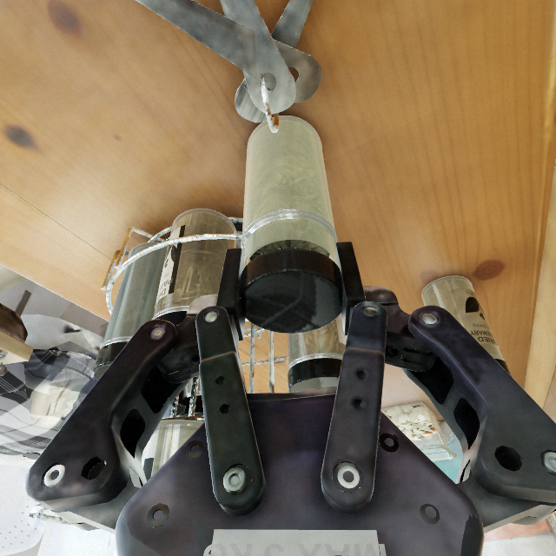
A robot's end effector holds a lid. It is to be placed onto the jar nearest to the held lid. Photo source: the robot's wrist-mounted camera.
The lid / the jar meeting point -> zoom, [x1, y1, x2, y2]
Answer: [190, 160, 390, 360]
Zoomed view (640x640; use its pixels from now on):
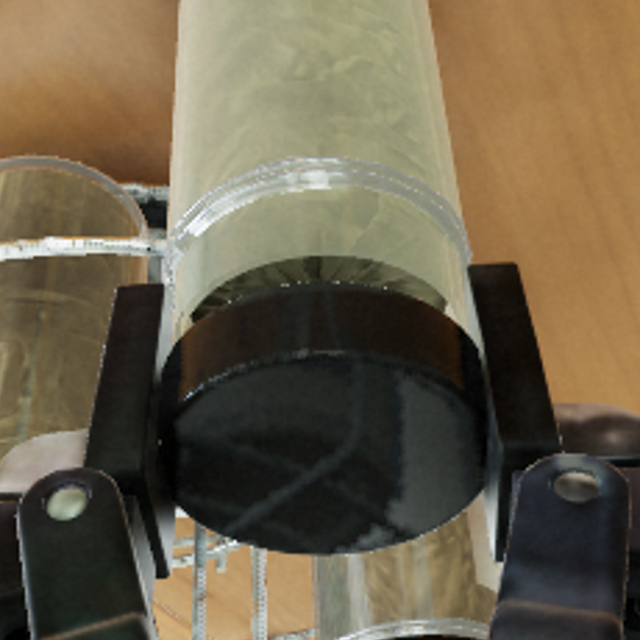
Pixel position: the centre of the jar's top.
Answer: [320, 350]
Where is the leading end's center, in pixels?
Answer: [323, 395]
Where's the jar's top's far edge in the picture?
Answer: [324, 433]
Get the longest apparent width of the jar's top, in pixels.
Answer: 298
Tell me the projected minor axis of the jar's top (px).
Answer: 185
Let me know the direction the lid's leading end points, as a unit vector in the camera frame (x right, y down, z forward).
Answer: [0.00, -0.76, 0.65]
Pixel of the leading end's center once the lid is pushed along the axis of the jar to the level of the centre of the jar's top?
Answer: [321, 375]
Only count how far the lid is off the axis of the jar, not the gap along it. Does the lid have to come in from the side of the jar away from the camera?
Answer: Yes
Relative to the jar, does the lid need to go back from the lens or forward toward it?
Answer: Forward toward the lens, 6 mm.
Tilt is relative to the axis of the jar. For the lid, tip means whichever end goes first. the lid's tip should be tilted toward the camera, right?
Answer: yes
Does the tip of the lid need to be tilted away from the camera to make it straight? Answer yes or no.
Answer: no
